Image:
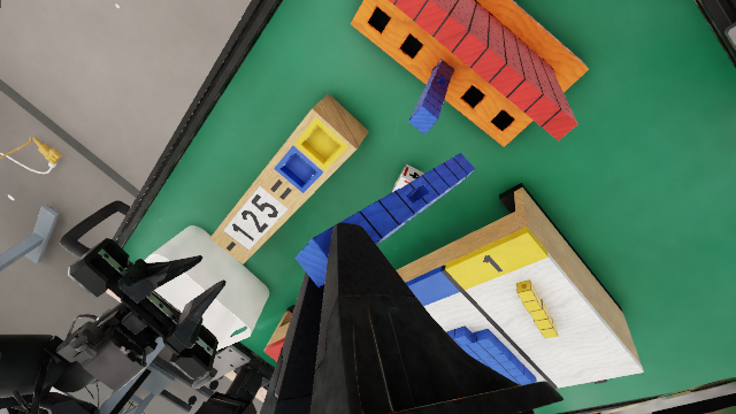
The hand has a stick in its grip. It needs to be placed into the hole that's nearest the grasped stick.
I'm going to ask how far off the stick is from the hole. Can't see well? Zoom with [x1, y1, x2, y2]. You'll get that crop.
[330, 30, 540, 240]
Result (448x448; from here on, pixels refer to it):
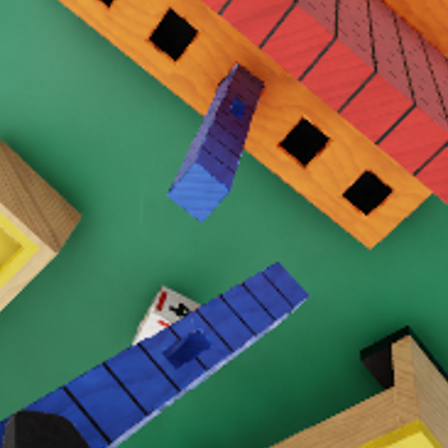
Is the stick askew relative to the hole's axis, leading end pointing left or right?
Right
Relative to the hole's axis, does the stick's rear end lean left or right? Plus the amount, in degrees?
Left, 18°
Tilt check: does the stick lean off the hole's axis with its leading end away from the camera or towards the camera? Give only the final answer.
Away
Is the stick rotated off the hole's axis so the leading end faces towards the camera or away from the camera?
Away
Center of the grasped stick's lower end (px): (277, 293)
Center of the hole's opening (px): (304, 142)
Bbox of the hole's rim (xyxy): [276, 115, 332, 168]
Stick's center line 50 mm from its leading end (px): (206, 341)
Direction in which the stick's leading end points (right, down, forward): [0.55, -0.32, 0.77]
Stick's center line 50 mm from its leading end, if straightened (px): (264, 388)
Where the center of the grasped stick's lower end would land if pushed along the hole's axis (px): (299, 147)
